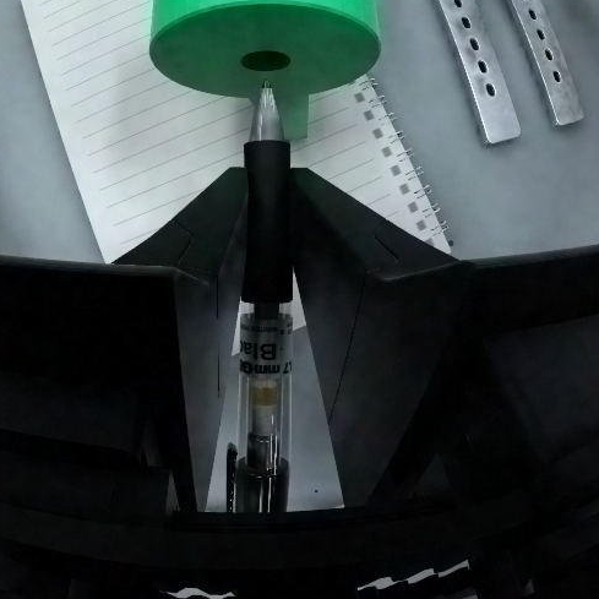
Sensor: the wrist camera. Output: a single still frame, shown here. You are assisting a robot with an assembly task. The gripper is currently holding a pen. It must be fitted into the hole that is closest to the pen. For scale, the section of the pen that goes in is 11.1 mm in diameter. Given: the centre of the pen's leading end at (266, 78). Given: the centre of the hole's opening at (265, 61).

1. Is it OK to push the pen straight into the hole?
Not yet. Move the pen 4.6 mm towards the camera. Then push it straight in.
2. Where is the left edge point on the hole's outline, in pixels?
(239, 62)
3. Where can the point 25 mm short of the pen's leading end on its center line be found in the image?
(267, 179)
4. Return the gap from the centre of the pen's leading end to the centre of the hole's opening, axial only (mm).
2.7
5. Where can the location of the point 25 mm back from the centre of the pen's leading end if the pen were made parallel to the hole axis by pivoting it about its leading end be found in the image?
(267, 179)
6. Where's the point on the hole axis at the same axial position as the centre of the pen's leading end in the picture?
(265, 71)
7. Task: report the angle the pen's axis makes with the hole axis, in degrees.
0.9
